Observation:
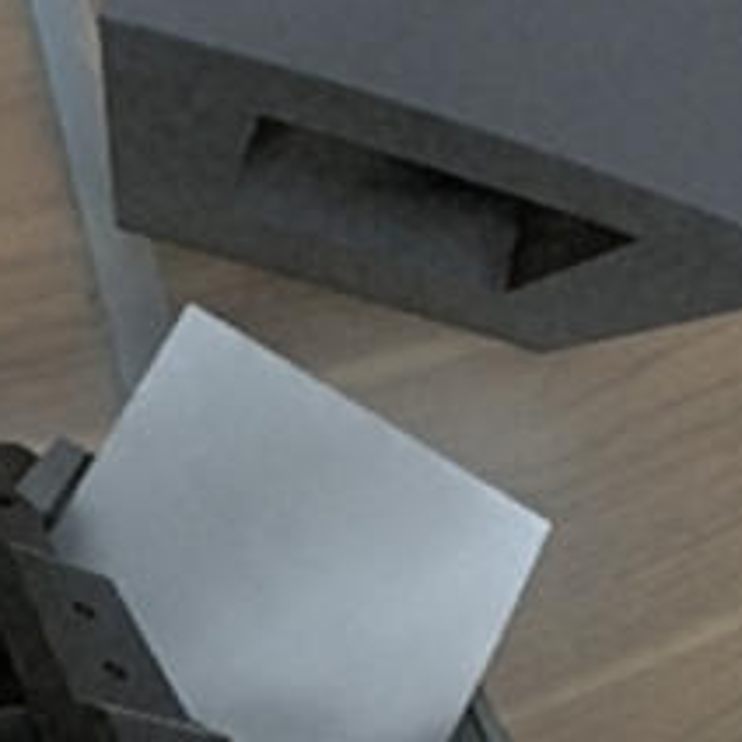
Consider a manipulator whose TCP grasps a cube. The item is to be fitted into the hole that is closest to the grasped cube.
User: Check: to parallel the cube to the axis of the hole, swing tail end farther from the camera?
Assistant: Yes
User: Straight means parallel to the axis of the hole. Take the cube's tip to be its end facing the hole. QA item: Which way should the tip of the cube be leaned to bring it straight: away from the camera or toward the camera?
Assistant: The tip should be leaned 14.3° toward the camera.
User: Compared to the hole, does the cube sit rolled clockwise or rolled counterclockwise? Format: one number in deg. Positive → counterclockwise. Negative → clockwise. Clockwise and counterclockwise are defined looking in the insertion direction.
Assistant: -2.6
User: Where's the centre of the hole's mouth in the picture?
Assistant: (406, 219)
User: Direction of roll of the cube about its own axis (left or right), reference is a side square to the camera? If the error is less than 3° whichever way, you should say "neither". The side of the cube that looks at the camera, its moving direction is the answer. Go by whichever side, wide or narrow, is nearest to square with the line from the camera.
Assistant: Right
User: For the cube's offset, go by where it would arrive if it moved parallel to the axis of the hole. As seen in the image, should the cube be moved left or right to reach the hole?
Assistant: Right
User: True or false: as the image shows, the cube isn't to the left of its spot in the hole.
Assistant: False
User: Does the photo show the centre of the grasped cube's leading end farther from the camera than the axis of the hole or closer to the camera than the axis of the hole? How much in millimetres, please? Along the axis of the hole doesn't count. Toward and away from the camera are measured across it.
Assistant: Unclear from this view: probably between 13.0 mm closer and 2.0 mm closer. I'd look again from closer, or from another side.
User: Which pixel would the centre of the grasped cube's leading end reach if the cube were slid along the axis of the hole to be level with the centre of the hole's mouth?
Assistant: (379, 206)
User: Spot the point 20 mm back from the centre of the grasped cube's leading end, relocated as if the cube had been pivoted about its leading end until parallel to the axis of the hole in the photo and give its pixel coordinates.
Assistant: (286, 557)
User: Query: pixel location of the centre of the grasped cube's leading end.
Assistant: (316, 449)
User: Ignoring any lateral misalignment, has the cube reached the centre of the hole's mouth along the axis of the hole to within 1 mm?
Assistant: No
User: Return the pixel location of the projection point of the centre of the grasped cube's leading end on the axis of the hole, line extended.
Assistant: (345, 458)
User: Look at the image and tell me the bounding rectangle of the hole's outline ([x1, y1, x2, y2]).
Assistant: [222, 113, 642, 293]
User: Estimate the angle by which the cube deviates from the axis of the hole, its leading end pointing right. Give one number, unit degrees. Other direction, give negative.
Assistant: 12.3
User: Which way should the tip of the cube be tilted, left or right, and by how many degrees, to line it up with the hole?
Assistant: Left, 12.3 degrees
